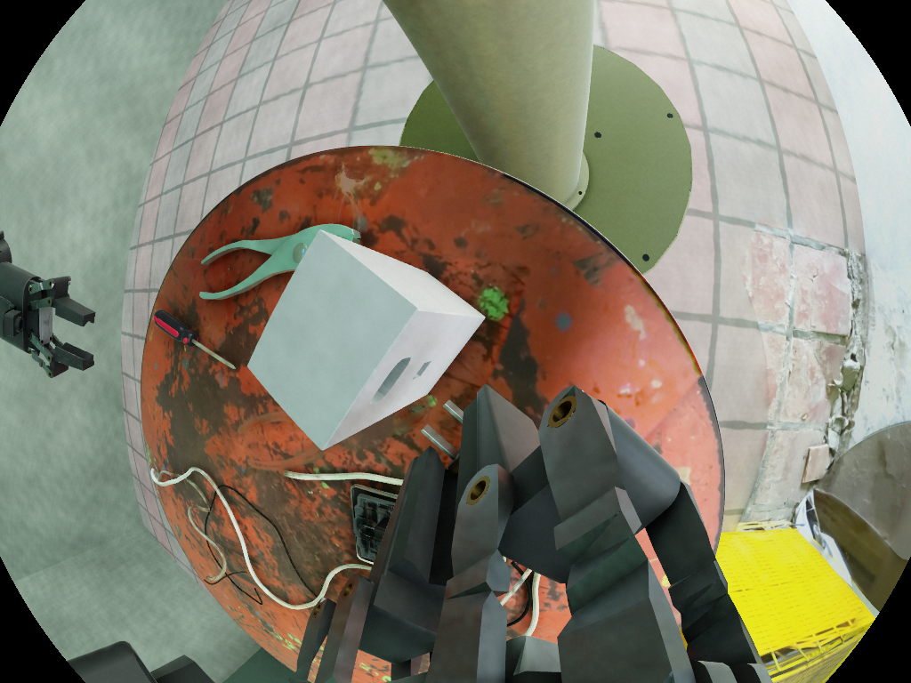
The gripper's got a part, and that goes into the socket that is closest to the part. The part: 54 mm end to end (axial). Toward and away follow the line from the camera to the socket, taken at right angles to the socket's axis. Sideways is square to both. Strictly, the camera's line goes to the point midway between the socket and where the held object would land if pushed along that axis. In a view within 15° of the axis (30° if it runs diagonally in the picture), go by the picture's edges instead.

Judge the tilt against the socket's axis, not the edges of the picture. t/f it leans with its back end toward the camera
false
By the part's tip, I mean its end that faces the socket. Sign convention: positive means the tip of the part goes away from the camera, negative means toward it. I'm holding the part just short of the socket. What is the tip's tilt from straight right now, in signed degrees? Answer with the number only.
-4
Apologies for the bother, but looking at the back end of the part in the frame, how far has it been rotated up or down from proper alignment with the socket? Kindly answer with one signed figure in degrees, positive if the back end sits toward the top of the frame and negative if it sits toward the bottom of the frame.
-2°
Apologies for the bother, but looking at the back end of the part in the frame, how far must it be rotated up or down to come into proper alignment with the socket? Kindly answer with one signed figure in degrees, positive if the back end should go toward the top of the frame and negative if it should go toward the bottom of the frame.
+2°
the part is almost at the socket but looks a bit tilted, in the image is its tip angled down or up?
its tip is angled up.
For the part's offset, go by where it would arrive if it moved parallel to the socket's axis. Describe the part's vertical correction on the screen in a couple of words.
Move it down
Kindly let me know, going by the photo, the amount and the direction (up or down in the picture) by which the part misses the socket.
Up, 1 mm
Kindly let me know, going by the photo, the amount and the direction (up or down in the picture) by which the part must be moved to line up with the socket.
Down, 1 mm
